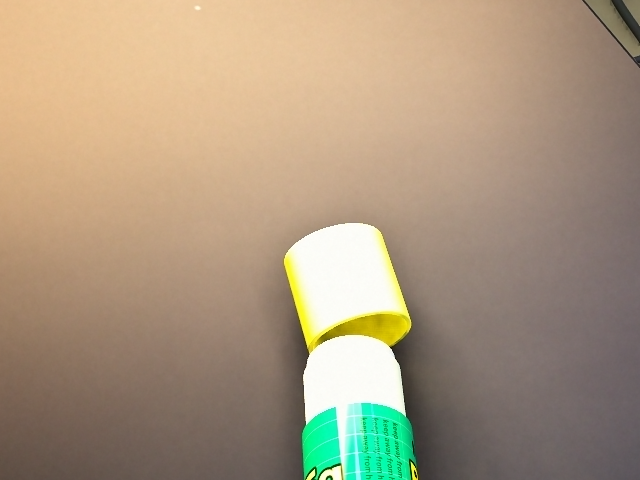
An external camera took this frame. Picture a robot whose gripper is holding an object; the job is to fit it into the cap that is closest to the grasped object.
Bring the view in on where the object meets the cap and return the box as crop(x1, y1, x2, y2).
crop(170, 180, 470, 480)
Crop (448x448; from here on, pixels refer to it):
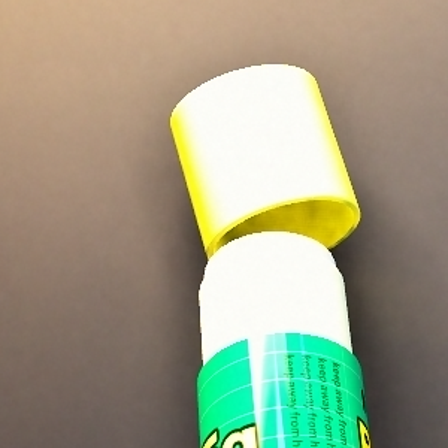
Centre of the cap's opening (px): (284, 236)
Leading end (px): (269, 270)
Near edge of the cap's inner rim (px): (275, 207)
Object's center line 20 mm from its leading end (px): (277, 359)
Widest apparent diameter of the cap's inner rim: 146 px
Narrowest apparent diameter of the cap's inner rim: 57 px
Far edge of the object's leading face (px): (278, 308)
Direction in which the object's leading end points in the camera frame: [-0.05, -0.74, 0.67]
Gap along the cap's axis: 6 mm
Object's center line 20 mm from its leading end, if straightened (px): (299, 367)
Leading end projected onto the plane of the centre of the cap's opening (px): (261, 243)
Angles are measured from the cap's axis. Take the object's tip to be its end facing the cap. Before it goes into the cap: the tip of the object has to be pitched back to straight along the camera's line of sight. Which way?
Toward the lens
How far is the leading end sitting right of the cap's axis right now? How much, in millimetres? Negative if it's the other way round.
-4
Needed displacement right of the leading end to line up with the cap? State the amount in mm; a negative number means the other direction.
4
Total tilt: 18 degrees
